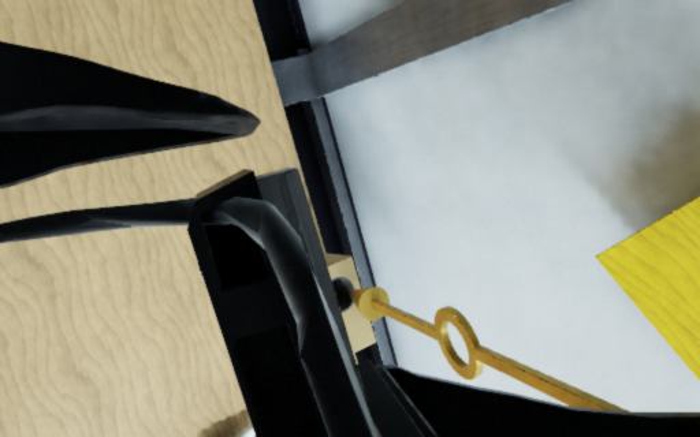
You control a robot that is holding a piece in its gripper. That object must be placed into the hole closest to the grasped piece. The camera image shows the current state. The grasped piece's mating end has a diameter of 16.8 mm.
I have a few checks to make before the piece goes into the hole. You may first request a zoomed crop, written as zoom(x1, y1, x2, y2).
zoom(300, 210, 440, 350)
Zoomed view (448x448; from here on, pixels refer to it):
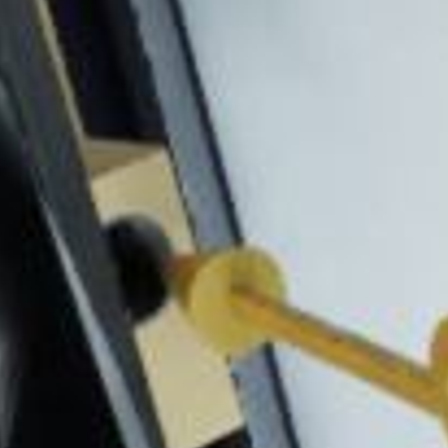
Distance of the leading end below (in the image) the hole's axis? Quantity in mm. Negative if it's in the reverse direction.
-2.6
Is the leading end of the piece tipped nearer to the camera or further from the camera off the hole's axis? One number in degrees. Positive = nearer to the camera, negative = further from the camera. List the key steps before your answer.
If it were straight, the piece would be seen about 30° from end-on
It's seen about 23° from end-on
Its back end leans 30 - 23 = 7° nearer to the camera, so its leading end points further from the camera
Answer: -7
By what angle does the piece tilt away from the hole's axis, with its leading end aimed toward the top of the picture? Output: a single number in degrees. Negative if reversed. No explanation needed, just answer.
+5
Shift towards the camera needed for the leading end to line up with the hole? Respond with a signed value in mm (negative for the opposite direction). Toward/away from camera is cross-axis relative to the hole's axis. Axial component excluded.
+4.5
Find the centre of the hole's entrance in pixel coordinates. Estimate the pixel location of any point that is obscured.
[128, 272]
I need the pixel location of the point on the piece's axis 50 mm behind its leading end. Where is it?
[280, 320]
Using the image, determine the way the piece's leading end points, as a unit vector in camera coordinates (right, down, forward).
[-0.35, -0.05, 0.93]
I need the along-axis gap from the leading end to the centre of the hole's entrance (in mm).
2.4 mm
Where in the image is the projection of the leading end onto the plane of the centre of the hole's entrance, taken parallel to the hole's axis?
[153, 262]
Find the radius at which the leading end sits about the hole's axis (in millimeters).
5.2 mm
